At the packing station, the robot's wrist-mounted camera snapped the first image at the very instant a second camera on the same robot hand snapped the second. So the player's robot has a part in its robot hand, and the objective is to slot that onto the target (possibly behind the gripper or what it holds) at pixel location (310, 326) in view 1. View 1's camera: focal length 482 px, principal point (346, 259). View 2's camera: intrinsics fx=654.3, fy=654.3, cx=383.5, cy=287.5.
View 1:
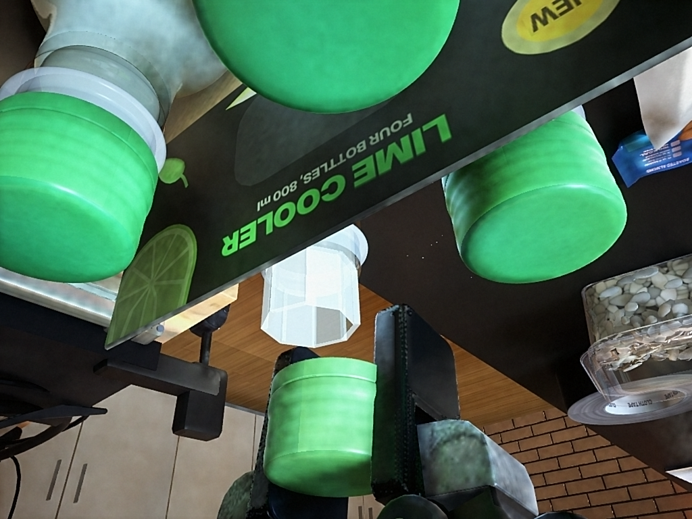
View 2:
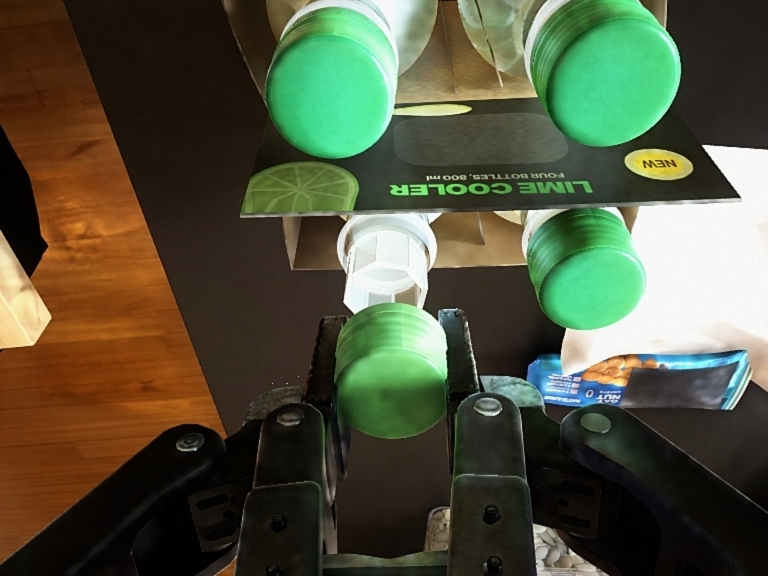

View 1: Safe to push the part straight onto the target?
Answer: Not yet. Tilt the part's tail end 4 degrees right and 5 degrees away from the camera, pivoting on its leading end. Move the part 5 mm left and 4 mm toward the camera. Then slide it straight on.
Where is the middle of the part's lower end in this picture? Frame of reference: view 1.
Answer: (336, 388)
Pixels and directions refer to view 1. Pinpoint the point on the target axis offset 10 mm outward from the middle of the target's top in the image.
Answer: (309, 371)
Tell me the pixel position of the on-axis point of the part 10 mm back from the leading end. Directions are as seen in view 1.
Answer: (334, 438)
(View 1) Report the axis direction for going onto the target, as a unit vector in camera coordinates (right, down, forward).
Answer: [-0.04, -0.81, 0.58]
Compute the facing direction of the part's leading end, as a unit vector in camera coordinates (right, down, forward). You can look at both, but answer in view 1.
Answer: [0.02, -0.75, 0.66]
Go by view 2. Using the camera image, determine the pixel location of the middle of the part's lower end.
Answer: (392, 348)
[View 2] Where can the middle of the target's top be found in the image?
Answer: (385, 295)
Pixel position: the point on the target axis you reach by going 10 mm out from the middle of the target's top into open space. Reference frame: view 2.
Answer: (384, 322)
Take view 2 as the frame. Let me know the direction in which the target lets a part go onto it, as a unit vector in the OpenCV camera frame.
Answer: [0.02, -0.61, 0.79]
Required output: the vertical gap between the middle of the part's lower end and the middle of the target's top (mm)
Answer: 12
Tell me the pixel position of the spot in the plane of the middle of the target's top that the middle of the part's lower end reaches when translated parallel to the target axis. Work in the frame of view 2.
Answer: (392, 315)
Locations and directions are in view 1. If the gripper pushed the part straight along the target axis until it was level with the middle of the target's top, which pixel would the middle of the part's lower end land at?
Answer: (334, 334)
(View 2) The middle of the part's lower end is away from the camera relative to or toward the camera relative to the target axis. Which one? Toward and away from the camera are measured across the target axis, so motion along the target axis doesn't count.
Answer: away
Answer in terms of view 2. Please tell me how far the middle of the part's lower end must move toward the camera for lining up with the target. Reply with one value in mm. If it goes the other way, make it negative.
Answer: 6
